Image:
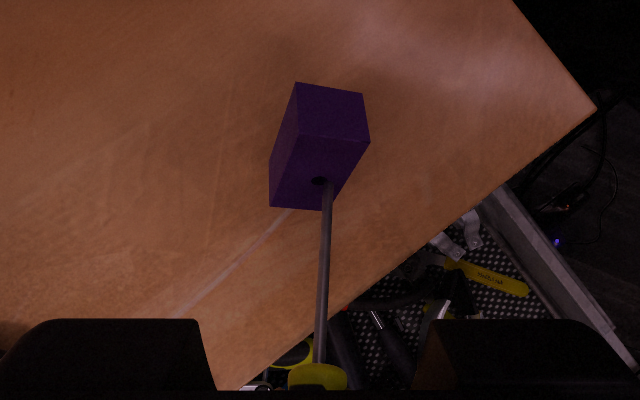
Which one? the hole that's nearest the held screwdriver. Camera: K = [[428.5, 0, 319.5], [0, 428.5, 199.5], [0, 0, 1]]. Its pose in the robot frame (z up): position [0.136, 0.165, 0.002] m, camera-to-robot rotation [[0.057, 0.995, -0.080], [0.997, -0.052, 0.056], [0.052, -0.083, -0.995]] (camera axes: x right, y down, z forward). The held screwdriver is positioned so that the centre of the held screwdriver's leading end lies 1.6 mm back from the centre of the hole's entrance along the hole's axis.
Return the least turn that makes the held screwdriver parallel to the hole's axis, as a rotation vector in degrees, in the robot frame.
[-3, 0, 6]
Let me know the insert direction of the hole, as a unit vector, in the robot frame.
[-0.90, 0.00, -0.45]
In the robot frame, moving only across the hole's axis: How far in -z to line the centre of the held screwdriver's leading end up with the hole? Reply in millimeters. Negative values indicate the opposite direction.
0
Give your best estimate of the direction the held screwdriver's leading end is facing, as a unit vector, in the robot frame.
[-0.88, 0.12, -0.45]
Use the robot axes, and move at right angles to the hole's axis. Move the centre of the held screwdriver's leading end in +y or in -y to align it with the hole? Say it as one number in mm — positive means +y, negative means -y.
-4
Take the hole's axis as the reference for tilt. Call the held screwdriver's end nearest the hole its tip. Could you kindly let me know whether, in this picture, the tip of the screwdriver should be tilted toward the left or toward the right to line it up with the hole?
The tip should be tilted toward the left.
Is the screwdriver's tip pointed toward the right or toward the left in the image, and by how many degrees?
Toward the right, 7°
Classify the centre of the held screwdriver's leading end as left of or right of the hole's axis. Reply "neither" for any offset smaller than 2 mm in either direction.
Right
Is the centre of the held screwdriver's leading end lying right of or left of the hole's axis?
Right
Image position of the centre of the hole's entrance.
(319, 180)
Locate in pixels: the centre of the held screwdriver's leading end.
(328, 182)
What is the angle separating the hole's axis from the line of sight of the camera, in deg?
56°
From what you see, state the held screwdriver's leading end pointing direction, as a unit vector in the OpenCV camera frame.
[0.05, -0.85, 0.53]
